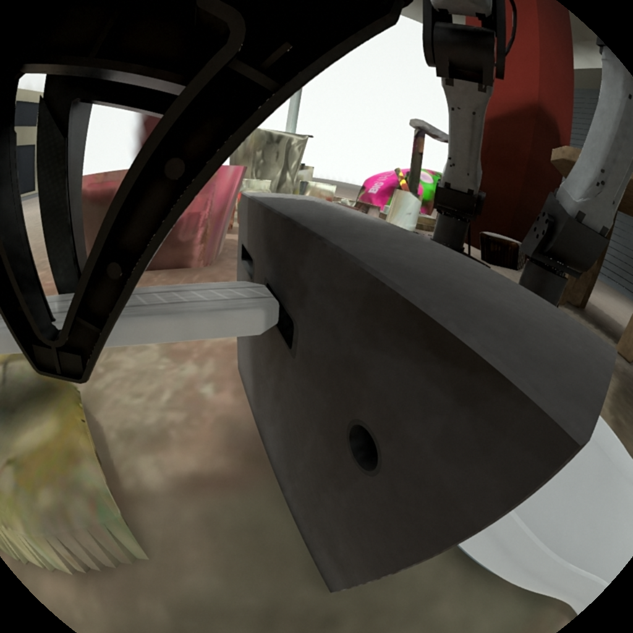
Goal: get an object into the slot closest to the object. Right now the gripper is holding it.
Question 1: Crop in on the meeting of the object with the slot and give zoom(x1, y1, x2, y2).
zoom(0, 130, 370, 500)
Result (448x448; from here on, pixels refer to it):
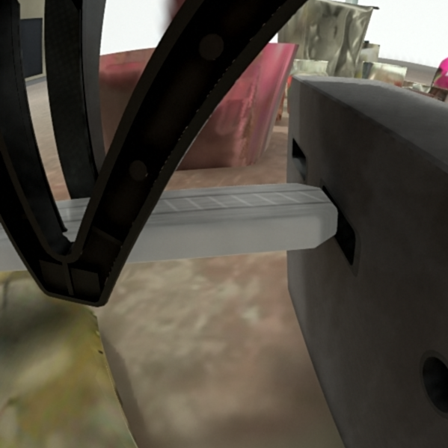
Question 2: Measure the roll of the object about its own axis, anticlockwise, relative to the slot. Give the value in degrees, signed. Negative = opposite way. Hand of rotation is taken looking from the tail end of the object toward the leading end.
6
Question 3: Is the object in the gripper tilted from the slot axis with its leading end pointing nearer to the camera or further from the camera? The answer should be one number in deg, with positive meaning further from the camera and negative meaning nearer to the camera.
-1
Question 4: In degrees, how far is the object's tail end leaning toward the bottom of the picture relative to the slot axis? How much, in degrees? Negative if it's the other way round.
-1
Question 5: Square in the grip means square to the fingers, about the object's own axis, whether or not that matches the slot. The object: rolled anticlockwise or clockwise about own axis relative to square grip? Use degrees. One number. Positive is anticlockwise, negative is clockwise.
5
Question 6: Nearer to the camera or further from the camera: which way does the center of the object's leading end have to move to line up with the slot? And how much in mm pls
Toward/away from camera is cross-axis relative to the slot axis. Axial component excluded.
2.0 mm nearer
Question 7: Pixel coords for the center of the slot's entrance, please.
(335, 221)
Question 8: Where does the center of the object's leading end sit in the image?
(329, 210)
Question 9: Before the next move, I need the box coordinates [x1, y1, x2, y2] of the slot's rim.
[320, 182, 356, 269]
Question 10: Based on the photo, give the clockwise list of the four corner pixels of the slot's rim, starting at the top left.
(322, 182), (356, 234), (352, 269), (320, 212)
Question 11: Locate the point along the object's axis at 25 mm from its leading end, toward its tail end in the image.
(205, 218)
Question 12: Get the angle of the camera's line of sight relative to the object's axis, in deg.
75
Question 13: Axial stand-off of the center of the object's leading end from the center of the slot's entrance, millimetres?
0.6 mm
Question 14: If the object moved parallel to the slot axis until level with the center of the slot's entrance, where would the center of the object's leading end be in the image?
(331, 210)
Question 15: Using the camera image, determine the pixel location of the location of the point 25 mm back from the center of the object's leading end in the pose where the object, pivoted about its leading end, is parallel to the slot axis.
(205, 221)
